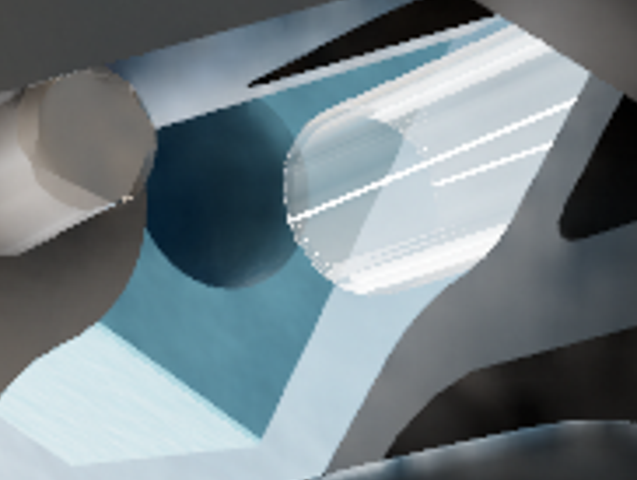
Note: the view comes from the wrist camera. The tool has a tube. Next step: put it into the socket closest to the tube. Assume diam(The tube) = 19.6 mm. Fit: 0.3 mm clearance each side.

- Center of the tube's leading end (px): (364, 200)
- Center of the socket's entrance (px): (224, 185)
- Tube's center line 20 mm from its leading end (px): (483, 154)
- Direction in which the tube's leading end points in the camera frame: [-0.55, 0.22, 0.81]
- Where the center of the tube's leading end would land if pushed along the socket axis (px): (352, 203)
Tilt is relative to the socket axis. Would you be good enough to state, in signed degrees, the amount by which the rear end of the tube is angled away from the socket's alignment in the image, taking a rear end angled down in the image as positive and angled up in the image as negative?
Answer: -4.0°
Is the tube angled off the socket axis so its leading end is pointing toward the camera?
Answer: No
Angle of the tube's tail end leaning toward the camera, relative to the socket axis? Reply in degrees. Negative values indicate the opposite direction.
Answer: 1.5
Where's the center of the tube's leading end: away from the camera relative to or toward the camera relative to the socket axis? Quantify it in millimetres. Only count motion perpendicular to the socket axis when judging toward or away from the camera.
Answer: Away, 14.6 mm
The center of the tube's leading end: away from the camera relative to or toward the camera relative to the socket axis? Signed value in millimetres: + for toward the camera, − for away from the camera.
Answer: -14.6
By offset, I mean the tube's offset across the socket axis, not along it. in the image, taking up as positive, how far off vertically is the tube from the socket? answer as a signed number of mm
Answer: -5.0 mm
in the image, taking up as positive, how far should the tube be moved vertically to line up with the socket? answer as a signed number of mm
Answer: +5.0 mm
